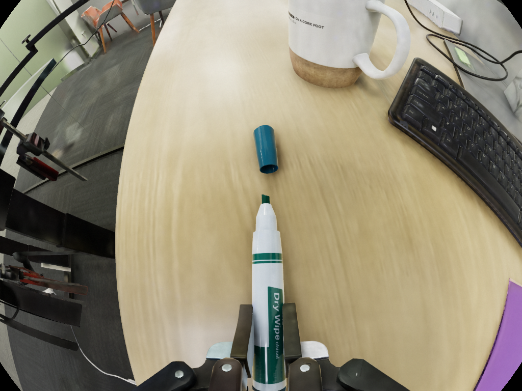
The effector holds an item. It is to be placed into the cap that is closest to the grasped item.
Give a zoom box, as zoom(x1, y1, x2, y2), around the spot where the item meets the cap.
zoom(200, 110, 350, 260)
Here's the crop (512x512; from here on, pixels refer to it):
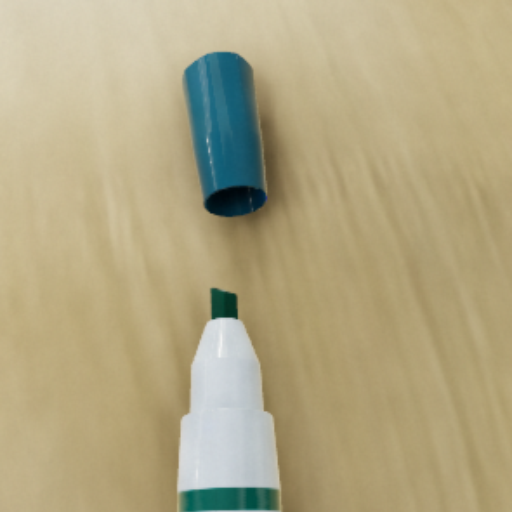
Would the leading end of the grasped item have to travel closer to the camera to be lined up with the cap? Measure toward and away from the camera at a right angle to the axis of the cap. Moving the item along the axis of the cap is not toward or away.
no
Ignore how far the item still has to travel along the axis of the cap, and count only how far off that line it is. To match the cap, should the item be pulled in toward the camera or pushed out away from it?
Pushed out
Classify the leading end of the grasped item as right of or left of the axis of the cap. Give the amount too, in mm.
5.0 mm left
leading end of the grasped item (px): x=220, y=285
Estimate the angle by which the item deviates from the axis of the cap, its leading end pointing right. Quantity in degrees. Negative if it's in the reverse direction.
+5
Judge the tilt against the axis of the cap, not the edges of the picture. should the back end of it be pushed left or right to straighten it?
right
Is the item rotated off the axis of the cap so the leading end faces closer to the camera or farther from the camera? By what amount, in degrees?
0°
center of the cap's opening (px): x=235, y=201
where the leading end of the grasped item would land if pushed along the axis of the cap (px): x=206, y=167
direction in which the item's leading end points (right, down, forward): [-0.02, -0.93, 0.37]
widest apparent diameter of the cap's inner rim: 60 px
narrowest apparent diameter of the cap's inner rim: 29 px
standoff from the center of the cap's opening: 25.3 mm
